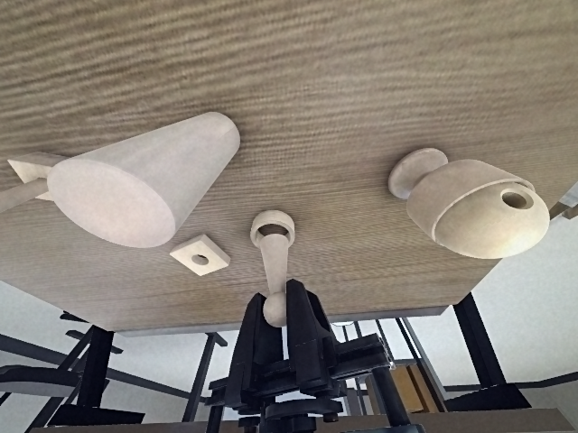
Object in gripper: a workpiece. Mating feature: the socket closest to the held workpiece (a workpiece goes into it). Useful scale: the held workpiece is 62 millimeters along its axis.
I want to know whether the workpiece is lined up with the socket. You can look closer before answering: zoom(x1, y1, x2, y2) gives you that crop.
zoom(170, 170, 380, 380)
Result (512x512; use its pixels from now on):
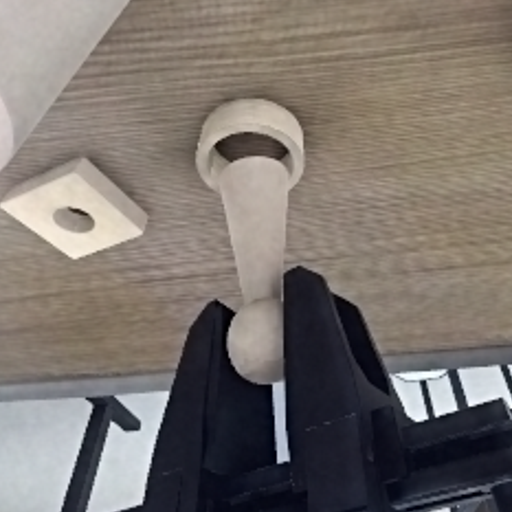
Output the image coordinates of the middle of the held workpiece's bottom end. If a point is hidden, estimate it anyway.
[254, 178]
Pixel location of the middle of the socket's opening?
[250, 165]
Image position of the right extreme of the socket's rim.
[293, 168]
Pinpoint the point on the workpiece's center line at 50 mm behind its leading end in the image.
[265, 330]
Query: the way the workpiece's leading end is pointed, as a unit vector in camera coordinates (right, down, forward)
[-0.12, -0.69, 0.71]
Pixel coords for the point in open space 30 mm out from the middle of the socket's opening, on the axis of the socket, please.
[244, 231]
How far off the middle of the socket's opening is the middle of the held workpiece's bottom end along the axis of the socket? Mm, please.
11.4 mm
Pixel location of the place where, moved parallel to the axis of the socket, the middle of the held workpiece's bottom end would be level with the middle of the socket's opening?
[255, 155]
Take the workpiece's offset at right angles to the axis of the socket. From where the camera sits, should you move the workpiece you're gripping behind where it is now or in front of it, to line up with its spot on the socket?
Behind
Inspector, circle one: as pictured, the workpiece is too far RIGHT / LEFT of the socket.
Right
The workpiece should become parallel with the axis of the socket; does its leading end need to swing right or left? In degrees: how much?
Right, 7°
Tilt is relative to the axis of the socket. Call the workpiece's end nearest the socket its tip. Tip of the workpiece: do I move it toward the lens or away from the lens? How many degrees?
Away from the lens, 6°
